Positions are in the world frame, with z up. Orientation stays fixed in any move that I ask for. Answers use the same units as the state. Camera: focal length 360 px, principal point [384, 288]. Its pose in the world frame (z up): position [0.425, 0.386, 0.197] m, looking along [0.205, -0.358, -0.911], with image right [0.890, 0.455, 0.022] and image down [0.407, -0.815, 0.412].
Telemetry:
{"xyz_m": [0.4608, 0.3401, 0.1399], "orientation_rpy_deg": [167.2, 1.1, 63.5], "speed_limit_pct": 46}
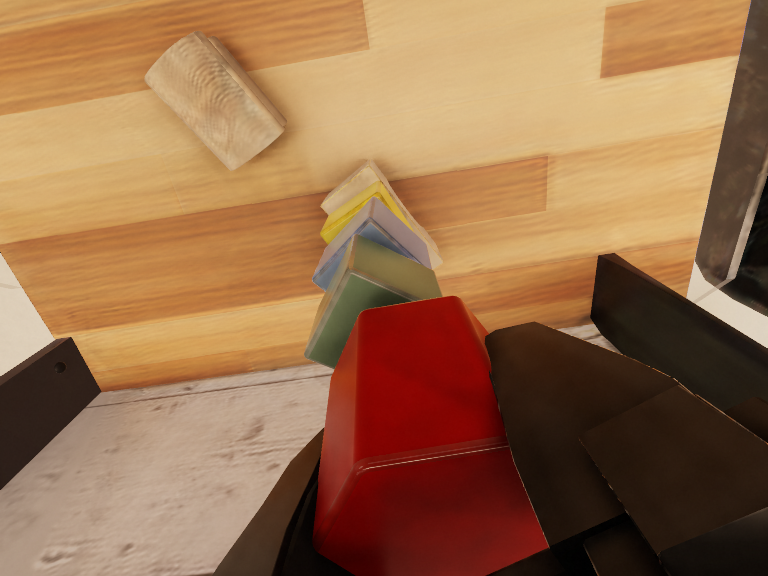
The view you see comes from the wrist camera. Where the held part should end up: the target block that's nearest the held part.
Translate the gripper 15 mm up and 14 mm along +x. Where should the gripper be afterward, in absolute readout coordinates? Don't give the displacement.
[0.4748, 0.3401, 0.1549]
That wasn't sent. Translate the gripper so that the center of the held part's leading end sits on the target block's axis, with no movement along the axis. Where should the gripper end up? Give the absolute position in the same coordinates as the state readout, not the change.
[0.4497, 0.3390, 0.1399]
